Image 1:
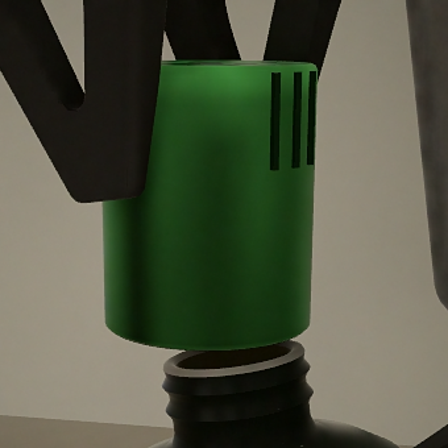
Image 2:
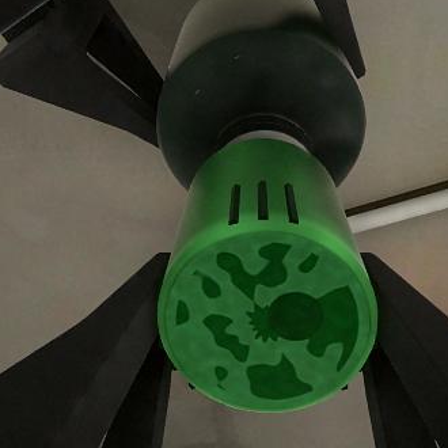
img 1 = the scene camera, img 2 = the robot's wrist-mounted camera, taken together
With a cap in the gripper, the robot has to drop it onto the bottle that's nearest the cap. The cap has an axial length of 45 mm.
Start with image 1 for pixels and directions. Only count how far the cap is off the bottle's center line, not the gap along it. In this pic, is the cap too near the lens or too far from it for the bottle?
Too far

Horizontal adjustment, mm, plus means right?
4 mm

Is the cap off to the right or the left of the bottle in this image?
The left

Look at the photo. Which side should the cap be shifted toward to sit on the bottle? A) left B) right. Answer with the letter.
B

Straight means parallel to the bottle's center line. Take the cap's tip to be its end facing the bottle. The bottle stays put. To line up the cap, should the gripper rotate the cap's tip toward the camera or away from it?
Rotate the tip 6° toward the camera.

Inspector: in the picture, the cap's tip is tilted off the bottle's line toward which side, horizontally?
Left

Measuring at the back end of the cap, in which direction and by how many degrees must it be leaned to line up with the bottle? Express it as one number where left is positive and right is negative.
+8°
